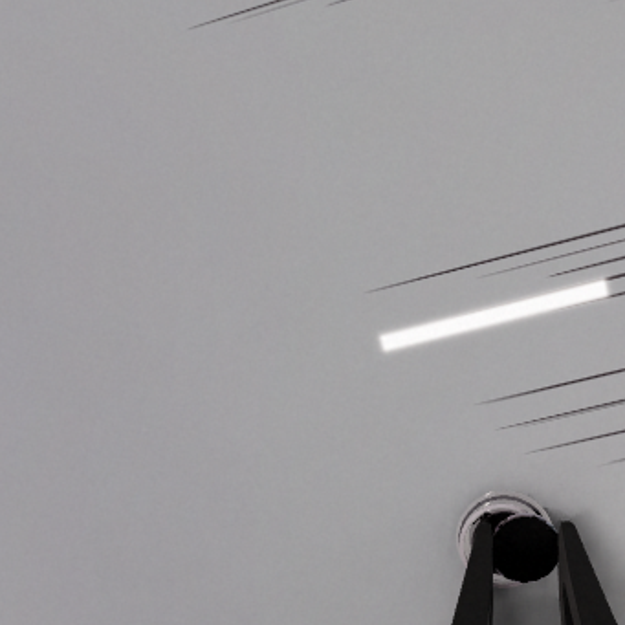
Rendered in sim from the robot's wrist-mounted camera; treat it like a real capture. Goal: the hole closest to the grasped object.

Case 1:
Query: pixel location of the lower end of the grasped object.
[524, 545]

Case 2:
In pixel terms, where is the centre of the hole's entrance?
[502, 546]

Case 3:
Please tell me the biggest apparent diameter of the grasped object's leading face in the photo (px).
71 px

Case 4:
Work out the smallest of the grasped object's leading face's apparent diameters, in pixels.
66 px

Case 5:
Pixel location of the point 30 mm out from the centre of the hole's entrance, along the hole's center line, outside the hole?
[490, 589]

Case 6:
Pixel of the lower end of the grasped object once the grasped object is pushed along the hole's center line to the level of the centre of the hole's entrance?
[525, 542]

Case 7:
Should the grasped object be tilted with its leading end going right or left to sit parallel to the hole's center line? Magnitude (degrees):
right, 6 degrees

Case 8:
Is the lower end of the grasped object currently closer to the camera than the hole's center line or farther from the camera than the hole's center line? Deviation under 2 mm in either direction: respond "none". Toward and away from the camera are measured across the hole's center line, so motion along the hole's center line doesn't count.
closer

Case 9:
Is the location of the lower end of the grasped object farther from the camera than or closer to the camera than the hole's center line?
closer

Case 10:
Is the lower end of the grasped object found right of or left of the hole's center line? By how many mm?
right, 6 mm
